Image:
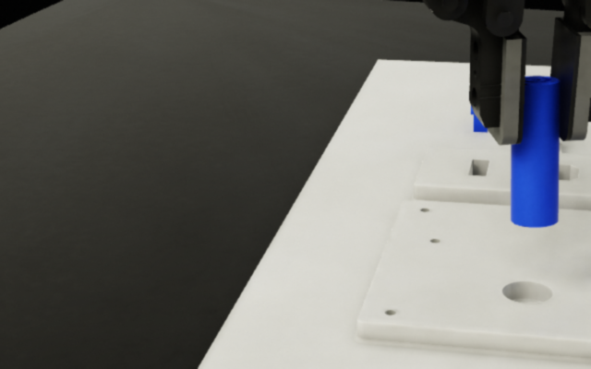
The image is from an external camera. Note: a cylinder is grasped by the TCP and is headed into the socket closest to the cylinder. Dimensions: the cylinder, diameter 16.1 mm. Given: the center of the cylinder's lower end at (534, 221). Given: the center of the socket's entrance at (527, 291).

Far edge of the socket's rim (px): (528, 281)
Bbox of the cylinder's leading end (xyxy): [510, 215, 558, 228]
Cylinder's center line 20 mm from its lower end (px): (534, 164)
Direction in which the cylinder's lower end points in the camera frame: [0.04, 0.97, 0.25]
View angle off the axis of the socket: 64 degrees
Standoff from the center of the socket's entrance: 0.026 m
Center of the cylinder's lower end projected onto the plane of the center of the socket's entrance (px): (531, 290)
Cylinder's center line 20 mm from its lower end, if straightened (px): (537, 167)

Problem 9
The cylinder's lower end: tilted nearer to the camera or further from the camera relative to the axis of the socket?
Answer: Nearer

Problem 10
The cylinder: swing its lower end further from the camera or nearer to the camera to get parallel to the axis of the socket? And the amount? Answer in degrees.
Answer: 7 degrees further

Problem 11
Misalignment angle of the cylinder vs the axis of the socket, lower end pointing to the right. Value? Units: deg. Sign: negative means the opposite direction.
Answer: 2

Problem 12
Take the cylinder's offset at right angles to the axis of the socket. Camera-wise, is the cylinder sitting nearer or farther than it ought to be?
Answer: farther

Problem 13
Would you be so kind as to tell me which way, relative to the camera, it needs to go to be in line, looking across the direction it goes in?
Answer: Toward the camera
